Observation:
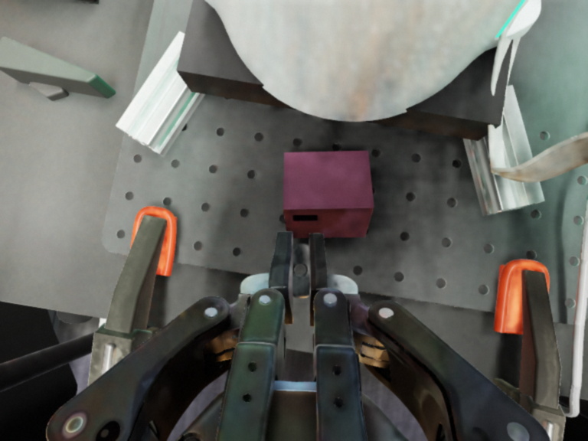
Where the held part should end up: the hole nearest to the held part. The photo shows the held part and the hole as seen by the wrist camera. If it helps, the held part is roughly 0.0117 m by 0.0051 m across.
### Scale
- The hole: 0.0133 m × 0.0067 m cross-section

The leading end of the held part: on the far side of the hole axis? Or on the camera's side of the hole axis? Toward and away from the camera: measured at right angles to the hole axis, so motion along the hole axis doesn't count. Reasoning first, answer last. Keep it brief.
Leading end at [300, 244], hole at [305, 218]
Gap along the axis ≈ 19.7 mm
Pushed straight in, it lands at [300, 209]
Its miss has a component of 9.0 px towards the camera
Scale that way ≈ 0.91 px/mm
Offset = 9.0 / 0.91 = 9.9 mm
Answer: Camera's side
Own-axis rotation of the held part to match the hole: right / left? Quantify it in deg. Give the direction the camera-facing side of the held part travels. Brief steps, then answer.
Across its leading end, its midline runs from [289, 244] to [310, 244]
Matched to the hole, that would run from [289, 244] to [310, 244]
So it's rolled about 0°
Answer: 0°
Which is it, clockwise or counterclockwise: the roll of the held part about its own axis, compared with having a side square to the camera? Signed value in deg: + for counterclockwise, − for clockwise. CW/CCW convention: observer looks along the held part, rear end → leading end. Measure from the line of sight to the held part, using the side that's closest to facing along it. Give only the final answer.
1
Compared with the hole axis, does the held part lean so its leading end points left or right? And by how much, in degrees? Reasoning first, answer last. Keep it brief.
Leading end at [300, 244]
20 mm back along its center line: [300, 285]
If it were straight, that would be at [300, 284]
The difference has a component of 0.3 px right
At about 2.15 px/mm, that's 0.3 / 2.15 = 0.1 mm
Its rear end leans asin(0.1 / 20) = 0° that way
Answer: 0°
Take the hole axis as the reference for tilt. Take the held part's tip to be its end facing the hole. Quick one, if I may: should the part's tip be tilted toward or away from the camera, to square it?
Away
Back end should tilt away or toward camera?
toward
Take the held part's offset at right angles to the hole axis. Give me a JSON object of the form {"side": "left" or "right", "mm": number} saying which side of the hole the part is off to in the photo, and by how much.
{"side": "left", "mm": 2.6}
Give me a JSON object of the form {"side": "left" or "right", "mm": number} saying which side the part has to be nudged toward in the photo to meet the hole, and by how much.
{"side": "right", "mm": 2.6}
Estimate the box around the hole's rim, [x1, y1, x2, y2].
[292, 214, 317, 221]
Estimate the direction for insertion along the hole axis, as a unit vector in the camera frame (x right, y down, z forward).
[0.01, -0.89, 0.46]
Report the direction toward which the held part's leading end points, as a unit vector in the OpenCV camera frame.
[0.00, -0.94, 0.33]
